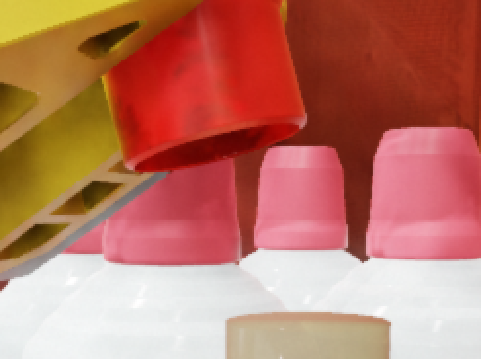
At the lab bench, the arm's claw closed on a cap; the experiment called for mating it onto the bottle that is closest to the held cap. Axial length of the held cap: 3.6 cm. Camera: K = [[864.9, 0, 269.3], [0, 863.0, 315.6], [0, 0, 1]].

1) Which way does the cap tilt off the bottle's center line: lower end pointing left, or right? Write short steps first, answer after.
Lower end at [217, 149]
10 mm back along its center line: [194, 61]
If it were straight, that would be at [217, 56]
The difference has a component of 22.7 px left
At about 9.08 px/mm, that's 22.7 / 9.08 = 2.5 mm
Its upper end leans asin(2.5 / 10) = 14° that way, so its lower end points right
=> right
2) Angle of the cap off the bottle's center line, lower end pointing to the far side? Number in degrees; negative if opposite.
-4
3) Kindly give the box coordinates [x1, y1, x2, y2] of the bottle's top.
[225, 311, 390, 332]
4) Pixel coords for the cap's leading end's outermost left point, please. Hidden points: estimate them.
[126, 172]
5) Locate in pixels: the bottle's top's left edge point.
[224, 320]
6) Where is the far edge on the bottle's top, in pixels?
[303, 311]
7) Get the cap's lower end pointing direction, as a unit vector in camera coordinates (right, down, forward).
[0.25, 0.97, 0.05]
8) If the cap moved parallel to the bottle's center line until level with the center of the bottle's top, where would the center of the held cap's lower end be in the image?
[218, 318]
